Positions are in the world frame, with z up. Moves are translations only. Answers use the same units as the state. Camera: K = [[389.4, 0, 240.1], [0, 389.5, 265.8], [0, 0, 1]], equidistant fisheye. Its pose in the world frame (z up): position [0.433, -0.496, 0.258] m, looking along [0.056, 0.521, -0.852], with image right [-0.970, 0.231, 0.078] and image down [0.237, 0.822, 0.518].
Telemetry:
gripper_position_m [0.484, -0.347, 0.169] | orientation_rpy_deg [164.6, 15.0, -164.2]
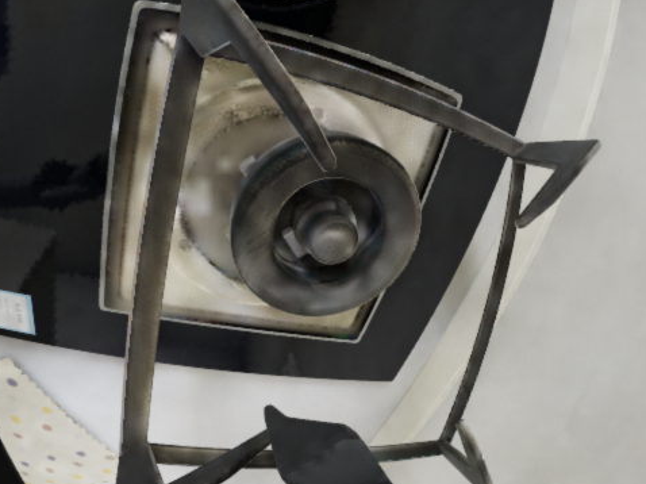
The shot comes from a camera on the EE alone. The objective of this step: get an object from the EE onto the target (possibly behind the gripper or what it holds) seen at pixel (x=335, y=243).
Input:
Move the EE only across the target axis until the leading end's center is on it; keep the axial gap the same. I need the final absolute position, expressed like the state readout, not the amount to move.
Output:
[0.483, -0.350, 0.169]
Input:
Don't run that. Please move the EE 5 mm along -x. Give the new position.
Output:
[0.479, -0.347, 0.169]
